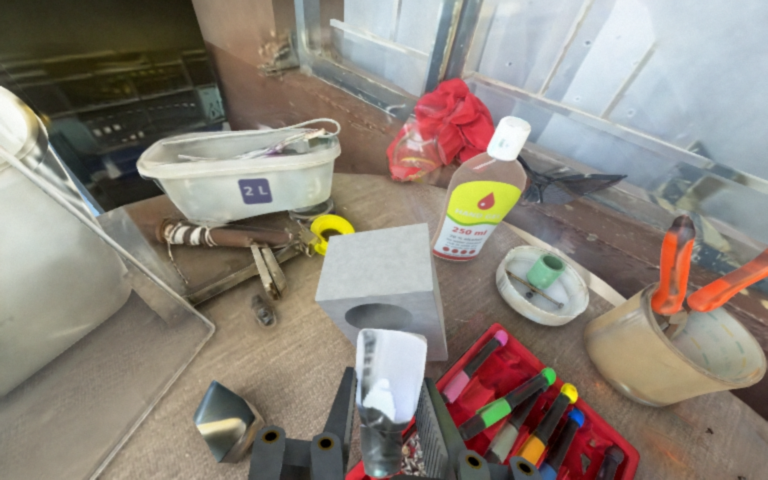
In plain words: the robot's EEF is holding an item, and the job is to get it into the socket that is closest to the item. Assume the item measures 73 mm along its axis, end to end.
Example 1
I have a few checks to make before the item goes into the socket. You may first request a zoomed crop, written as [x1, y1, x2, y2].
[260, 180, 560, 480]
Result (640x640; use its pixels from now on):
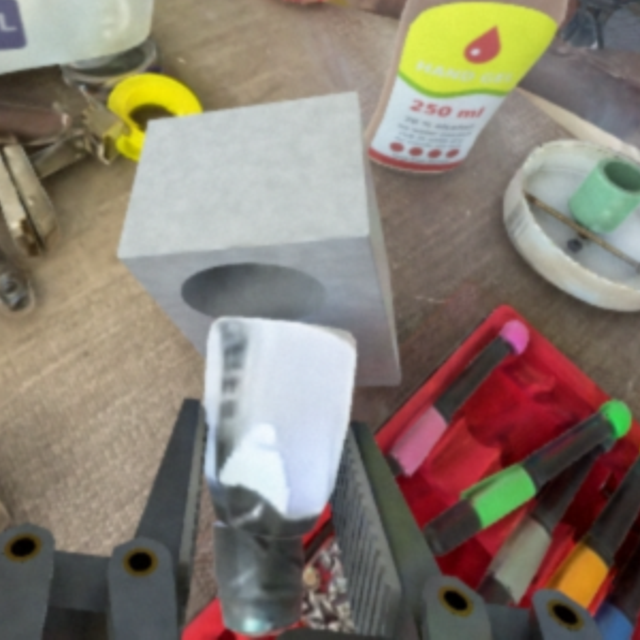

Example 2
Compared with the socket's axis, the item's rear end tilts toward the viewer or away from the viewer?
away

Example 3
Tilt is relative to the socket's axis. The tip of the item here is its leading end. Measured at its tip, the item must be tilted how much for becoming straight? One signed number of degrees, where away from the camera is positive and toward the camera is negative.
+19°

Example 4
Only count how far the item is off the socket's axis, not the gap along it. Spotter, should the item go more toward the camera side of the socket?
Yes

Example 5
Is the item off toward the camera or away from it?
away

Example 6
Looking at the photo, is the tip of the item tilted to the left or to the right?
To the right.

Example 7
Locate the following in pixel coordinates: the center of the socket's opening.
(253,296)

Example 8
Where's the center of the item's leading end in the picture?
(283,325)

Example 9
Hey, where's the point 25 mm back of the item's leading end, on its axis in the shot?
(274,418)

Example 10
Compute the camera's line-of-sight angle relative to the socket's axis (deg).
65

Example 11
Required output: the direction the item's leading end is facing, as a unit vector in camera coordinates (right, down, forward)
[0.11, -0.92, 0.38]

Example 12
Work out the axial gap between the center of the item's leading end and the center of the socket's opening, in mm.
7.7

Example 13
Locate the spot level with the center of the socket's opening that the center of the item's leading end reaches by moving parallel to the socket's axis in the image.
(283,301)
